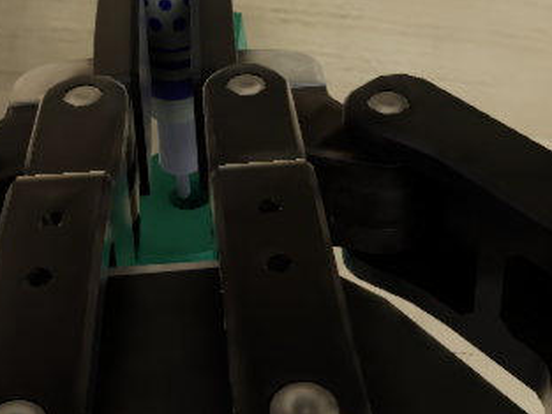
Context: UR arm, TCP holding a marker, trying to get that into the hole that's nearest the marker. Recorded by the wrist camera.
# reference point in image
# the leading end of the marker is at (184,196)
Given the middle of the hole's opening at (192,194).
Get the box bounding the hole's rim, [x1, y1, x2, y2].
[168, 180, 215, 210]

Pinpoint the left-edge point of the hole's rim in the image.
(168,200)

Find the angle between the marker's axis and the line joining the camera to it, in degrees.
51°

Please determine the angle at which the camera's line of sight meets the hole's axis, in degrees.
54°

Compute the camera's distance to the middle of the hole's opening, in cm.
21.0 cm

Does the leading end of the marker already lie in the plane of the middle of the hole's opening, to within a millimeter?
Yes

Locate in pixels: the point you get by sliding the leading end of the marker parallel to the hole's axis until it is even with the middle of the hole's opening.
(184,196)

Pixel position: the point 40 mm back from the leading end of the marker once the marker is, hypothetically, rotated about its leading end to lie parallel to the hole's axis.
(143,11)

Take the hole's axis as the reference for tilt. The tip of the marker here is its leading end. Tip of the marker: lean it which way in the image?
Right

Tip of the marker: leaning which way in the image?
Left

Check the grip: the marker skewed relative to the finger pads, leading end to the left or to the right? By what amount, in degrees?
0°

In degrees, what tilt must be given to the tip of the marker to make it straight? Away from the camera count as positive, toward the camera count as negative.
-3°
